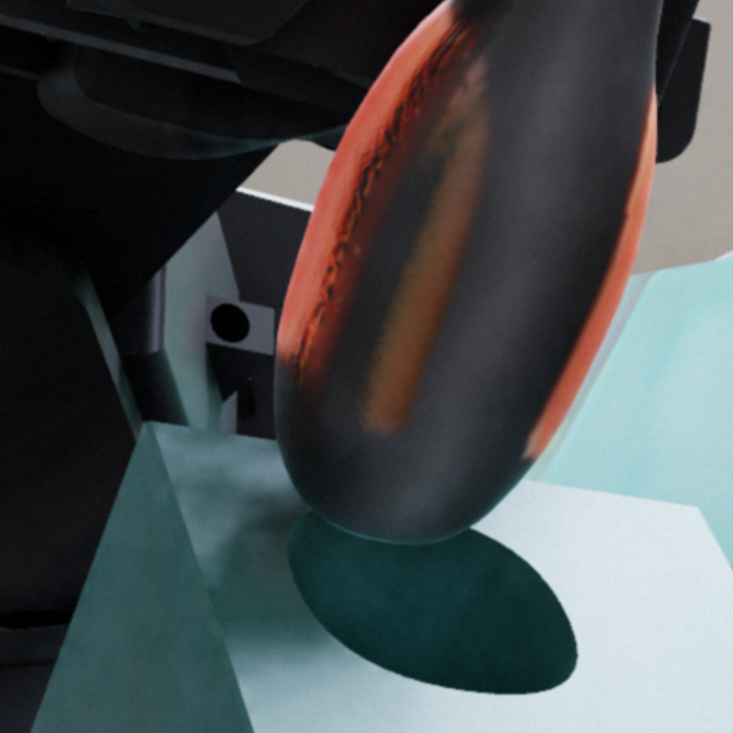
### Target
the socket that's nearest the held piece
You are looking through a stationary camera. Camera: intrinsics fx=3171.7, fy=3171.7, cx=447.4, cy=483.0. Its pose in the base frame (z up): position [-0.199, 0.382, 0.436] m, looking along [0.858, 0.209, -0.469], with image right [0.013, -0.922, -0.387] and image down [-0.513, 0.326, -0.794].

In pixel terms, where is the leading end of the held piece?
(363, 511)
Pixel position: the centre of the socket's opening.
(432, 596)
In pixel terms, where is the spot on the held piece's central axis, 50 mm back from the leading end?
(530, 83)
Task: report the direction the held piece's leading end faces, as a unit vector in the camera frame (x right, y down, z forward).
[-0.34, 0.86, 0.38]
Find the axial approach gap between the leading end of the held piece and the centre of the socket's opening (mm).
4.6 mm
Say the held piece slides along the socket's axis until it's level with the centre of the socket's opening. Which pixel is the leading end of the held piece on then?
(349, 546)
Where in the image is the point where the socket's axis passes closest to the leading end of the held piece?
(447, 562)
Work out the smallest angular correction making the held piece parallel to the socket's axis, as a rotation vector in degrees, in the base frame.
[0, -5, -5]
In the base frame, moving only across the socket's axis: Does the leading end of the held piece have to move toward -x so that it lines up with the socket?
yes
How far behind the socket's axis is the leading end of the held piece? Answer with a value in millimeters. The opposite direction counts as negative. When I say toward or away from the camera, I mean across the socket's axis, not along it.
2.9
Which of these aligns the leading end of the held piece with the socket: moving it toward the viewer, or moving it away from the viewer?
toward
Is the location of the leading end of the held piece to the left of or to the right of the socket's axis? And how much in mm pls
left, 10.3 mm
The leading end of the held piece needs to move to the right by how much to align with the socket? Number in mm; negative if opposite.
10.3
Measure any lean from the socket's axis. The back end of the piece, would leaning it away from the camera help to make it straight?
No
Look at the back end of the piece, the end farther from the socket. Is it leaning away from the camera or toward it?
Away
